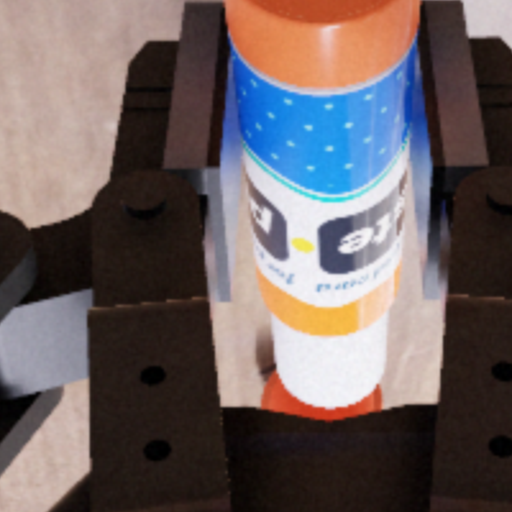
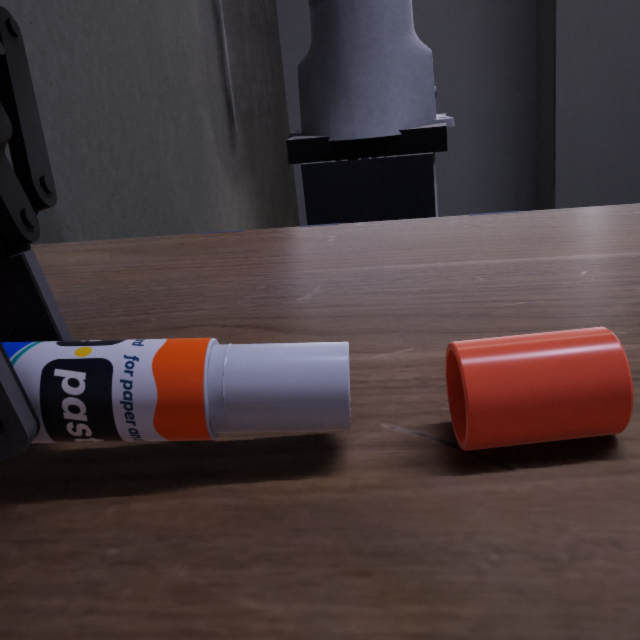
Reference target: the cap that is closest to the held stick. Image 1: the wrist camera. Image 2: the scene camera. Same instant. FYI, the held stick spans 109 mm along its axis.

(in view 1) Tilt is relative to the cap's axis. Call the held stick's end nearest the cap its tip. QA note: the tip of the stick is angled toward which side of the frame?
Left
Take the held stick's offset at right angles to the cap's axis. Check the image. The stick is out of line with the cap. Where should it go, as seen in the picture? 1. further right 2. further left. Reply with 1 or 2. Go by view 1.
2
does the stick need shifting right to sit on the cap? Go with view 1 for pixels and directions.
no
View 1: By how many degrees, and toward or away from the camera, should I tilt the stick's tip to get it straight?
4 degrees, toward the camera.
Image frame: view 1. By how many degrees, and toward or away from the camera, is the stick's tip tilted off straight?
4 degrees, away from the camera.
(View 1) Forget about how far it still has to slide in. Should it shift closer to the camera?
No
